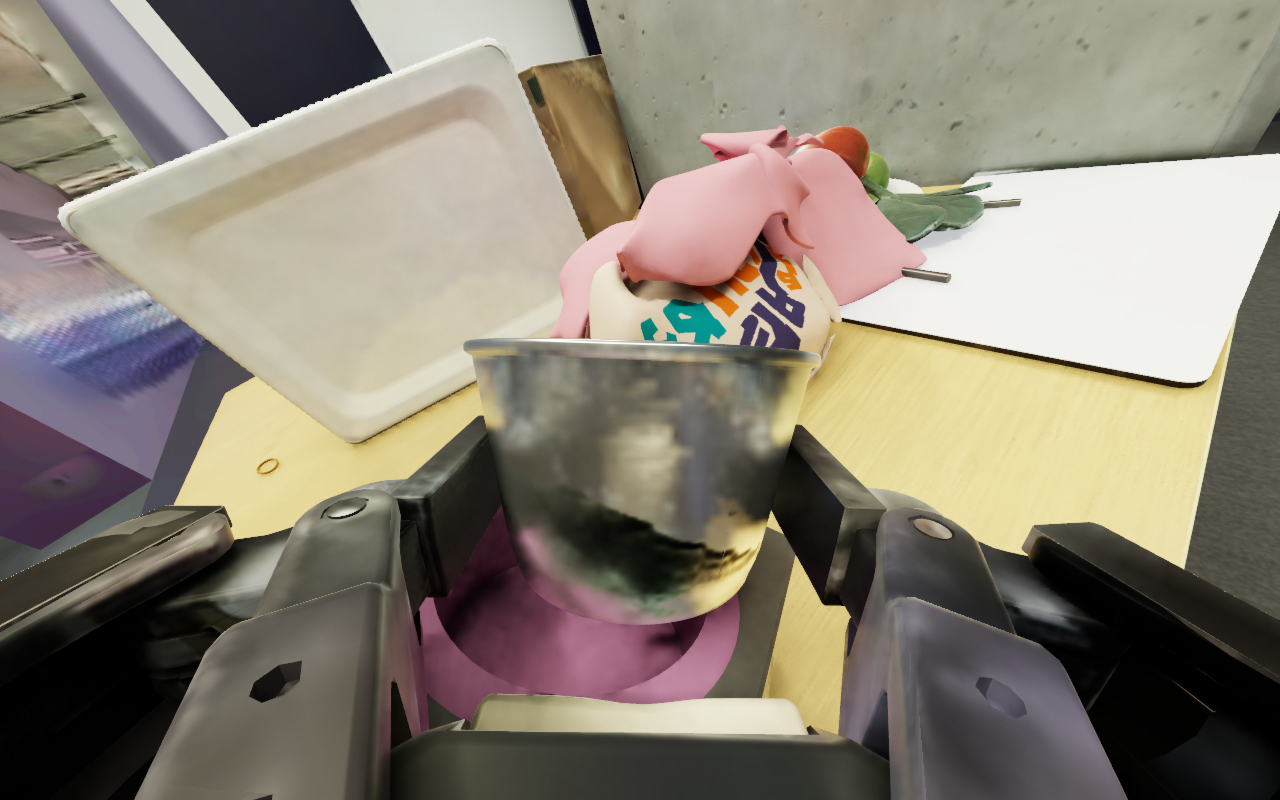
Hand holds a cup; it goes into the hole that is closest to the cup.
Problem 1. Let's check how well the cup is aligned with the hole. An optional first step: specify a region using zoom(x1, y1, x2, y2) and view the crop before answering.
zoom(270, 90, 980, 800)
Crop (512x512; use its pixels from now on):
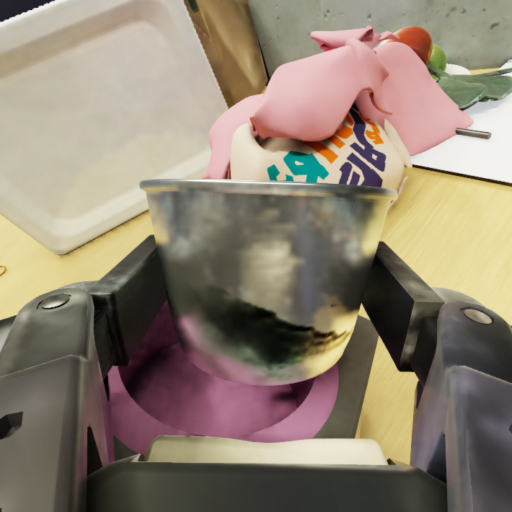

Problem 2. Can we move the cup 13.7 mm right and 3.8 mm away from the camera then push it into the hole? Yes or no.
No. That move goes the wrong way. Swing the cup's rear end 9.2 deg right and 11.3 deg toward the camera, pivoting on its leading end. Move the cup 13.7 mm left and 3.8 mm away from the camera. Then guide it straight in.

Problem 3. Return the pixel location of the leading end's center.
(262, 334)

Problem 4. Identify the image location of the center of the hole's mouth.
(224, 337)

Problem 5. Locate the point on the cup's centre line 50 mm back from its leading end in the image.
(267, 195)

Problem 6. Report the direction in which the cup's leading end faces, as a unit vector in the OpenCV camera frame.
[-0.04, 0.99, 0.09]

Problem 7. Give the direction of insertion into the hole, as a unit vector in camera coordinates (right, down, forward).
[-0.19, 0.94, 0.29]

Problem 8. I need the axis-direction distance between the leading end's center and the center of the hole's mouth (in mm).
7.9 mm

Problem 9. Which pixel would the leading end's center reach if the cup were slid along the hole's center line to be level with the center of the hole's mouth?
(258, 351)

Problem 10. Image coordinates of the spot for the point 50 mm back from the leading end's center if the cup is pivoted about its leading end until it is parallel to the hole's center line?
(292, 201)
